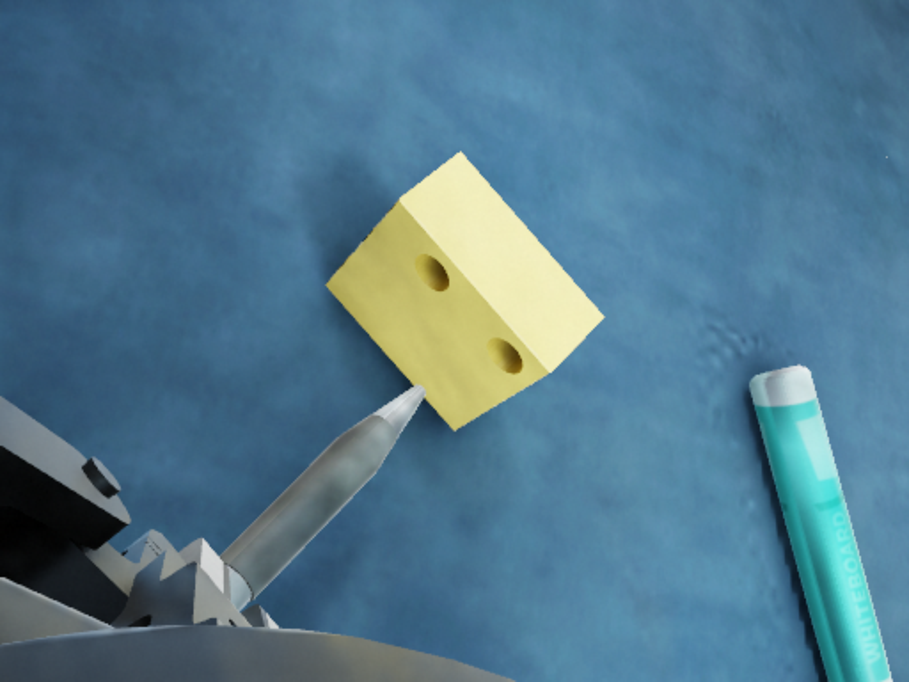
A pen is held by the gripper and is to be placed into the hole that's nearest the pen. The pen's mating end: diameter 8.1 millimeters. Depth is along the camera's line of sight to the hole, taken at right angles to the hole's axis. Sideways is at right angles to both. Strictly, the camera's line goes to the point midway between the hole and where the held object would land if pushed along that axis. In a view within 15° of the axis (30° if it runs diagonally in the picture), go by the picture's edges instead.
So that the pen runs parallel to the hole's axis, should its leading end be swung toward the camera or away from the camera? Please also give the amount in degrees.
toward, 5.9°
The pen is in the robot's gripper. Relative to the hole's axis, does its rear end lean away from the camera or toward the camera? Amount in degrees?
toward, 5.9°
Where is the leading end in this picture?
[420, 390]
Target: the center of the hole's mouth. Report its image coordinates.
[504, 356]
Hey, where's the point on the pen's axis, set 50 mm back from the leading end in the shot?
[252, 561]
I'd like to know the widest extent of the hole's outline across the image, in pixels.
45 px
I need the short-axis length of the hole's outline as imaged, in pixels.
25 px
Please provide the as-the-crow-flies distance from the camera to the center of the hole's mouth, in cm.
22.5 cm
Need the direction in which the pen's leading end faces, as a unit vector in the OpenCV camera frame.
[0.55, -0.55, 0.63]
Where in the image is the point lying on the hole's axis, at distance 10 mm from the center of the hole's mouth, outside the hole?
[476, 383]
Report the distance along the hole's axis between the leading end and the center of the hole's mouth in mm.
22.2 mm
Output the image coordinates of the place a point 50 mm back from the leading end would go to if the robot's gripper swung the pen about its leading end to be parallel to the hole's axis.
[238, 561]
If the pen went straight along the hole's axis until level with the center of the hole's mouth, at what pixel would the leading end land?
[486, 327]
